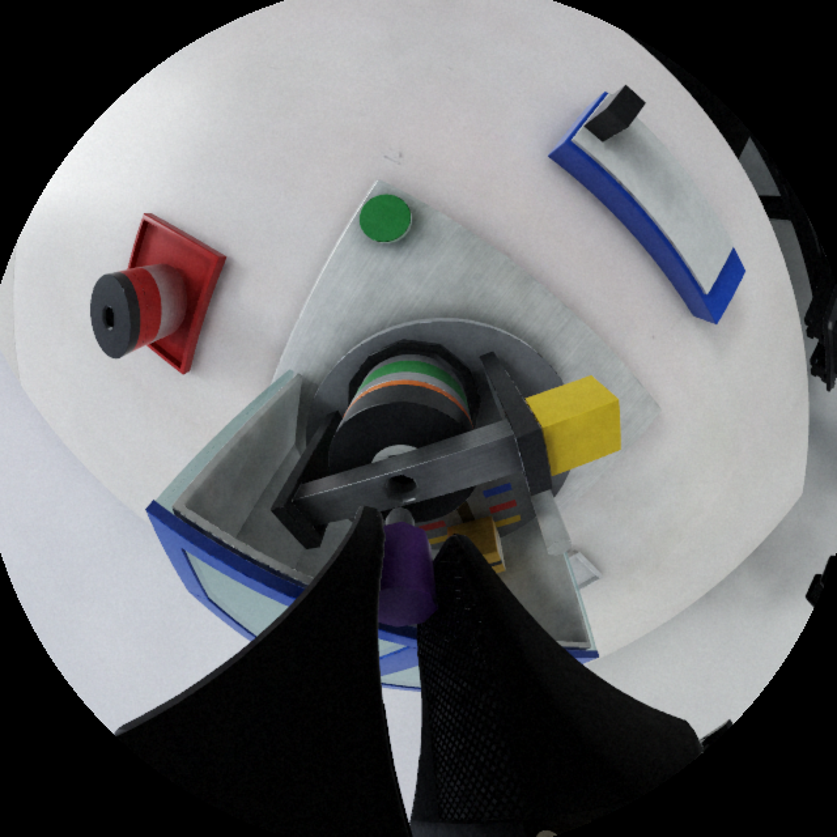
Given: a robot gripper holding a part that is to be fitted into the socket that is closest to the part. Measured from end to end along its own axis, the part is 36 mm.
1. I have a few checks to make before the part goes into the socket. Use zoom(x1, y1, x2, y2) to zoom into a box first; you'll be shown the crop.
zoom(320, 400, 510, 590)
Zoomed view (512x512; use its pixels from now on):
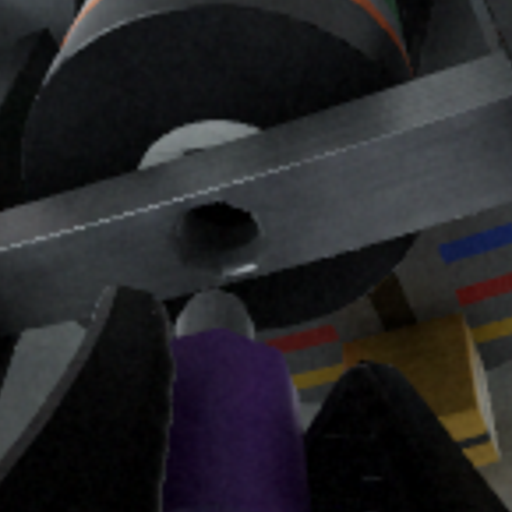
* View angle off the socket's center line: 42.4°
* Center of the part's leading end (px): (214, 307)
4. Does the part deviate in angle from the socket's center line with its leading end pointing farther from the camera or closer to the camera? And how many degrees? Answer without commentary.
Farther, 9.7°
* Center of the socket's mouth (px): (218, 240)
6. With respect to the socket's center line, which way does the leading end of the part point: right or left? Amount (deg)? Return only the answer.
Left, 3.9°
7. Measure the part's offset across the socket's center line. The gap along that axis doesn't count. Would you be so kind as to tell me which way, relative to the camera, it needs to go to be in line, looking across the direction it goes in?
Toward the camera
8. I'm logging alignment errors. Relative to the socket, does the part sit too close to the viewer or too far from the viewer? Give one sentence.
It sits too far from the viewer.
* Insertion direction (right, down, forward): [0.05, -0.48, 0.88]
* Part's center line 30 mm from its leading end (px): (213, 509)
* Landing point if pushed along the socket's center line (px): (217, 284)
